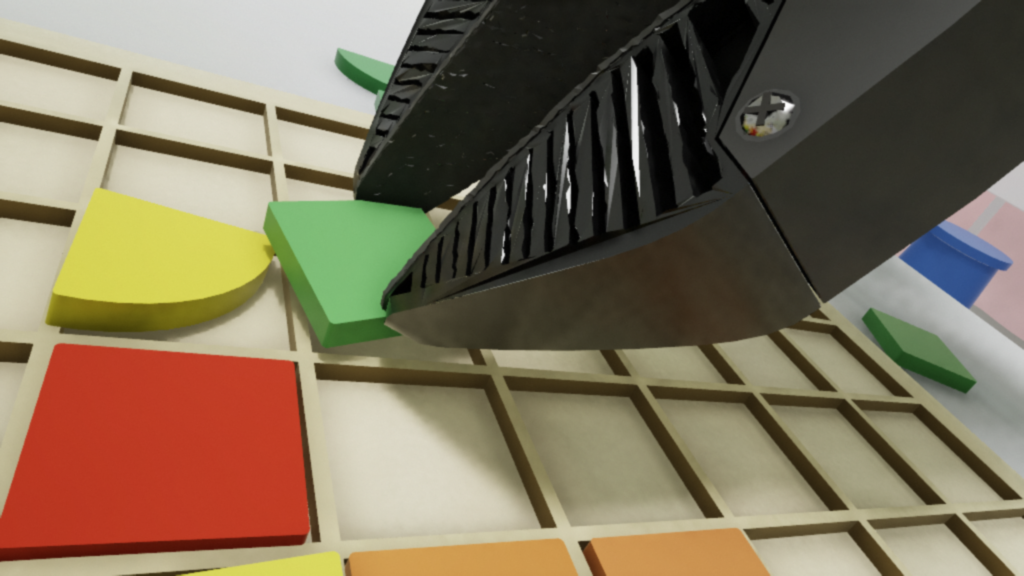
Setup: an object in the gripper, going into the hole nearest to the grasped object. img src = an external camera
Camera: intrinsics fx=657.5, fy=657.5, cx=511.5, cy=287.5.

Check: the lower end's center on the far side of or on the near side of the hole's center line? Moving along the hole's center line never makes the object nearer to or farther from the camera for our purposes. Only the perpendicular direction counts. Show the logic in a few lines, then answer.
Lower end at [371, 275], hole at [388, 302]
Gap along the axis ≈ 4.8 mm
Pushed straight in, it lands at [363, 298]
Its miss has a component of 4.4 px to the near side
Scale that way ≈ 3.4 px/mm
Offset = 4.4 / 3.4 = 1.3 mm
Final answer: Near side
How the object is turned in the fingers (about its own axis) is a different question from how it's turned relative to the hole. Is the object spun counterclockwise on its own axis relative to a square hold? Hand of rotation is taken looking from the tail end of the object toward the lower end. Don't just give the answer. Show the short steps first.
Across its lower end, its midline runs from [290, 282] to [439, 268]
Square in the fingers, that would run from [285, 267] to [446, 282]
So it's rolled about 15° counterclockwise
Final answer: Yes
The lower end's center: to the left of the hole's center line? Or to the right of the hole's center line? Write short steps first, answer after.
Lower end at [371, 275], hole at [388, 302]
Gap along the axis ≈ 4.8 mm
Pushed straight in, it lands at [363, 298]
Its miss has a component of 24.9 px left
Scale that way ≈ 6.16 px/mm
Offset = 24.9 / 6.16 = 4.0 mm
Final answer: Left
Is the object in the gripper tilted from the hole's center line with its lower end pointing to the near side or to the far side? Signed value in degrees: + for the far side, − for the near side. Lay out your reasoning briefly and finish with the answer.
Lower end at [371, 275]
10 mm back along its center line: [388, 226]
If it were straight, that would be at [388, 222]
The difference has a component of 3.7 px to the near side
At about 3.04 px/mm, that's 3.7 / 3.04 = 1.2 mm
Its tail end leans asin(1.2 / 10) = 7° that way, so its lower end points to the far side
Final answer: 7
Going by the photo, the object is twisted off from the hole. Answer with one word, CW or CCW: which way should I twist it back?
CW
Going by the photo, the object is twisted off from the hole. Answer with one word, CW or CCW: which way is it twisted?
CCW
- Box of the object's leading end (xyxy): [261, 220, 477, 348]
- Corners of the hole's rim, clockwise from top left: [295, 243], [444, 265], [487, 366], [310, 353]
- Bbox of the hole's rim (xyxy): [295, 243, 487, 366]
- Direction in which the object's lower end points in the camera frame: [-0.39, 0.72, 0.58]
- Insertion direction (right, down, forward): [-0.38, 0.79, 0.48]
